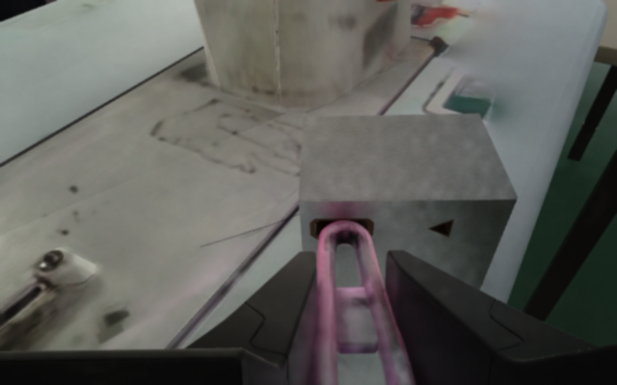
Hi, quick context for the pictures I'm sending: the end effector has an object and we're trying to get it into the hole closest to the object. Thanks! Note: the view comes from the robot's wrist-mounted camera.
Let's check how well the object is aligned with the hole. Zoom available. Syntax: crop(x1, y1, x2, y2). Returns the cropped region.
crop(170, 85, 470, 385)
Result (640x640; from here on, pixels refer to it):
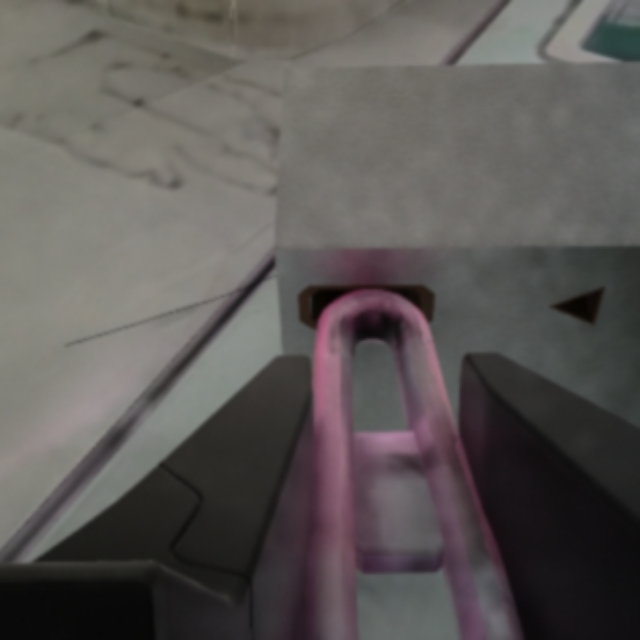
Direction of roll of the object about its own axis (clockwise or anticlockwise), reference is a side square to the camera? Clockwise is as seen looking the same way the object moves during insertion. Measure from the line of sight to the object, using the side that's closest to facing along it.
clockwise
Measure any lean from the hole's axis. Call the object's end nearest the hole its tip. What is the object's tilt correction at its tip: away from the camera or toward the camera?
The tip needs 20° toward the camera.
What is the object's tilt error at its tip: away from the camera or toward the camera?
The tip is off by 20° away from the camera.
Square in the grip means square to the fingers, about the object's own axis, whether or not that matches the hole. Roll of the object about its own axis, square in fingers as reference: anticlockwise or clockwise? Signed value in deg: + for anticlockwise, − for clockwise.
+1
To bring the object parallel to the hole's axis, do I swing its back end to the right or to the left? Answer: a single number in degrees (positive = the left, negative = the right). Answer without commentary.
+2
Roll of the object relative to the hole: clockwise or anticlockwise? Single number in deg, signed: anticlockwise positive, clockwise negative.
0
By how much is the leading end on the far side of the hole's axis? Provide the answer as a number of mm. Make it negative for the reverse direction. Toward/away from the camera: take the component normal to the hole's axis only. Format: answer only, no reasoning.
-2
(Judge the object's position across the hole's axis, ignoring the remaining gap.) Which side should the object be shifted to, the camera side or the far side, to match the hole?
The far side, 2 mm.
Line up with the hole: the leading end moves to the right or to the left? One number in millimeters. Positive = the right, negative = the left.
0
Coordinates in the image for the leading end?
[368, 306]
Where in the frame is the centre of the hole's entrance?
[366, 308]
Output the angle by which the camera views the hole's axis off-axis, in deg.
49
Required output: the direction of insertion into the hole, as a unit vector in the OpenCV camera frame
[0.02, -0.69, 0.72]
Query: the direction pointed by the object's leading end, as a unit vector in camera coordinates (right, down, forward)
[0.01, -0.41, 0.91]
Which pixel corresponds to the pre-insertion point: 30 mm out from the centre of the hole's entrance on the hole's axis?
[373, 477]
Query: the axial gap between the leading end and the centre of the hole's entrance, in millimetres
1
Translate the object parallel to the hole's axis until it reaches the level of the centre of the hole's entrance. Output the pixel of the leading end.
[368, 300]
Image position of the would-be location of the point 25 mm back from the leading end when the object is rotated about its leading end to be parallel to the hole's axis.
[375, 445]
